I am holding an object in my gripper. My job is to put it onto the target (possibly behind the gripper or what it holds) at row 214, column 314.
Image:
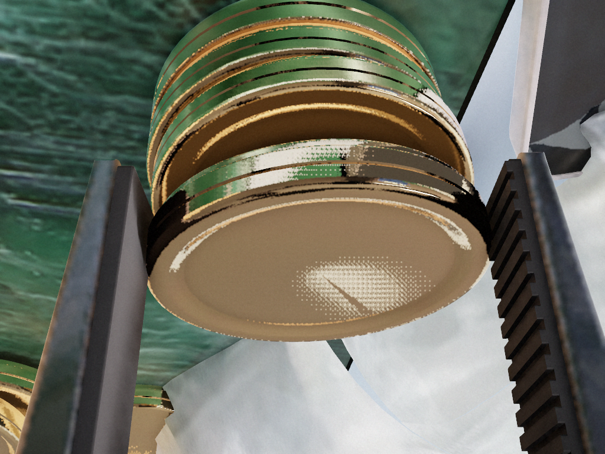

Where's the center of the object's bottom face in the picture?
(316, 237)
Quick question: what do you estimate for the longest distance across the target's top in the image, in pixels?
325
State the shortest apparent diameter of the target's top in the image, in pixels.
216
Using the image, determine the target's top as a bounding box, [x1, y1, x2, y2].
[151, 84, 475, 303]
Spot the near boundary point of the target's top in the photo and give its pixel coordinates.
(301, 85)
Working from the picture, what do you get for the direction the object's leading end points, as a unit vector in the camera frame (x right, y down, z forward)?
[-0.07, -0.86, 0.50]
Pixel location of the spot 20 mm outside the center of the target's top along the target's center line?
(321, 285)
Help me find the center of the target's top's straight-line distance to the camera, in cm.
15.3 cm
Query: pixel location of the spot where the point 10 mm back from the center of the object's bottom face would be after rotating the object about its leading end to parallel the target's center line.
(320, 273)
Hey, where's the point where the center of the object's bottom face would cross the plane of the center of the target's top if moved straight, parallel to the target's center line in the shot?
(314, 214)
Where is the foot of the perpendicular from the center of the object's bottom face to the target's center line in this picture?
(316, 237)
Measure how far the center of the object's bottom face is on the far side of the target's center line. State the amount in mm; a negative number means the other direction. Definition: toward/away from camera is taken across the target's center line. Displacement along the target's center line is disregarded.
+0.1
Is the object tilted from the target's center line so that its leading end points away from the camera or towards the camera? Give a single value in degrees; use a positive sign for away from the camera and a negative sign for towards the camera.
-10
